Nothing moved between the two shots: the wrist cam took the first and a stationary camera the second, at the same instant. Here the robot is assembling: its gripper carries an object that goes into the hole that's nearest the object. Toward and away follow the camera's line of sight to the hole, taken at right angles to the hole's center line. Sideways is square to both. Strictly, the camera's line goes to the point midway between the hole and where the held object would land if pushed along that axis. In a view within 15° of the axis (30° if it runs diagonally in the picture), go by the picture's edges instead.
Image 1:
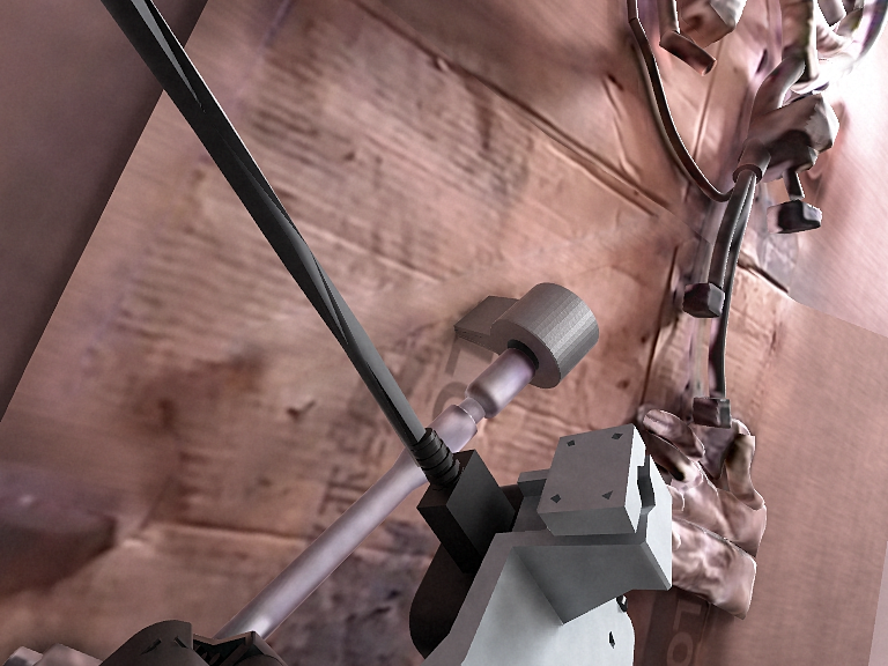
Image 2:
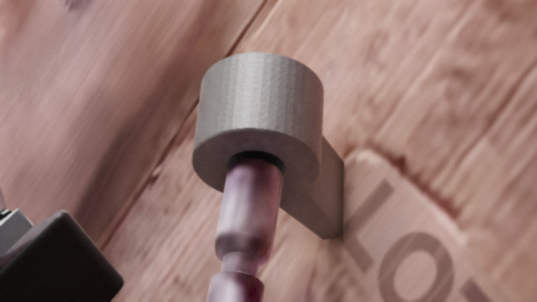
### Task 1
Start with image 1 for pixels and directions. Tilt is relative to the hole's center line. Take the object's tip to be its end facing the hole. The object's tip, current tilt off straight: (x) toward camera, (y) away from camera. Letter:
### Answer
y
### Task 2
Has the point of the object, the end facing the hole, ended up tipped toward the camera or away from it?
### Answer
Away from it
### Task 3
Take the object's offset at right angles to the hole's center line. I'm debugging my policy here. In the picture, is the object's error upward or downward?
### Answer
Downward
